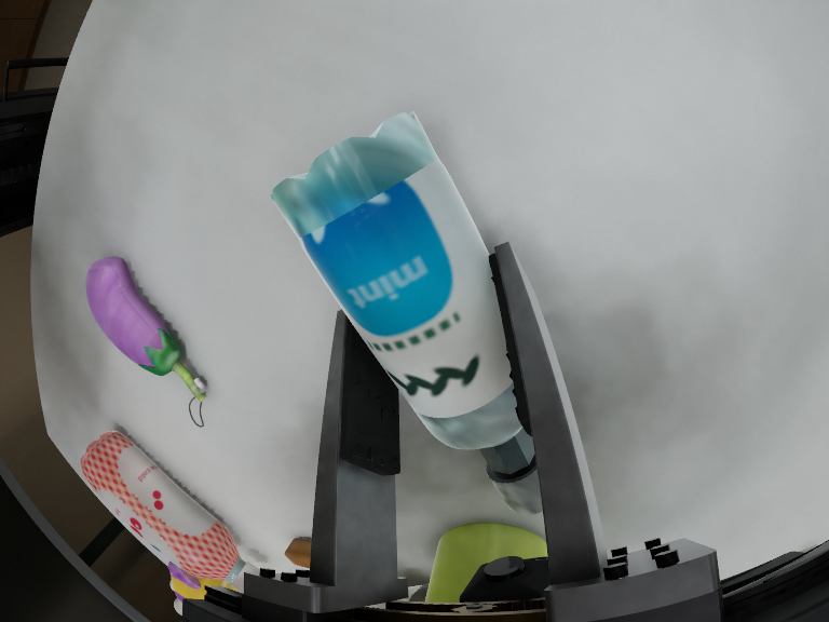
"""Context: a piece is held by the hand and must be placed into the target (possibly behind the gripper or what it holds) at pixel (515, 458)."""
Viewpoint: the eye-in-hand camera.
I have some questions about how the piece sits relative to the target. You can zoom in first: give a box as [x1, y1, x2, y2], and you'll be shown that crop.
[370, 270, 620, 520]
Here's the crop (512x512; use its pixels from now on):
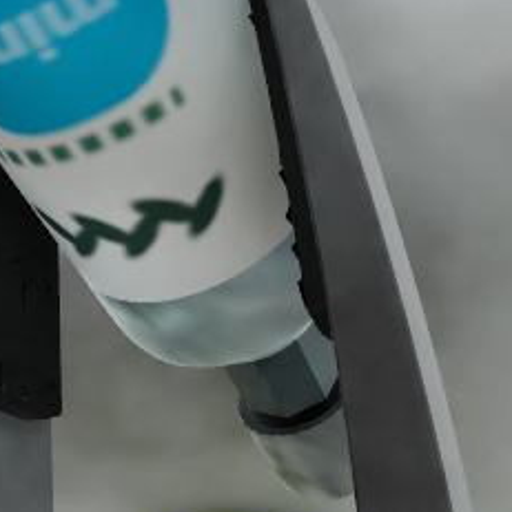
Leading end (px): (290, 373)
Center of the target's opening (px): (298, 384)
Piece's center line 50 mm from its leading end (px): (176, 169)
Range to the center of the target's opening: 14.8 cm
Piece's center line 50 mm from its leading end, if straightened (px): (163, 152)
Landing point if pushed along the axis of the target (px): (300, 389)
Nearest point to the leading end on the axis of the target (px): (289, 368)
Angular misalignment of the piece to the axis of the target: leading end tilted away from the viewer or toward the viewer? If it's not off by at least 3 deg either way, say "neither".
Away
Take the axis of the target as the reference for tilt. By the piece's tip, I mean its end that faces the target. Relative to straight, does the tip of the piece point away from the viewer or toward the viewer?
away
